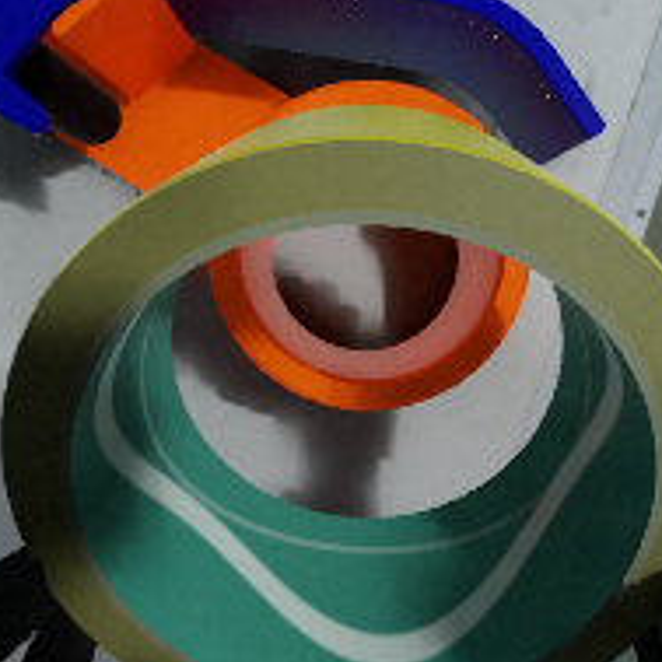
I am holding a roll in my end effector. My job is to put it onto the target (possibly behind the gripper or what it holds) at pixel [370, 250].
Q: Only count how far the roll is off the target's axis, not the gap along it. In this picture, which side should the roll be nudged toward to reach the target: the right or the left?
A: It should be nudged toward the right.
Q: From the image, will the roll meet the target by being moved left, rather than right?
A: No
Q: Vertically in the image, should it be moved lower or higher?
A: Higher
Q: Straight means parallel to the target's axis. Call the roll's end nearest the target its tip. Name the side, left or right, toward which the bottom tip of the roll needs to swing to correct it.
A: left
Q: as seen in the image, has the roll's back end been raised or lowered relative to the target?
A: it's been lowered.
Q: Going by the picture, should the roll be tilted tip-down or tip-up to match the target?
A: tip-down
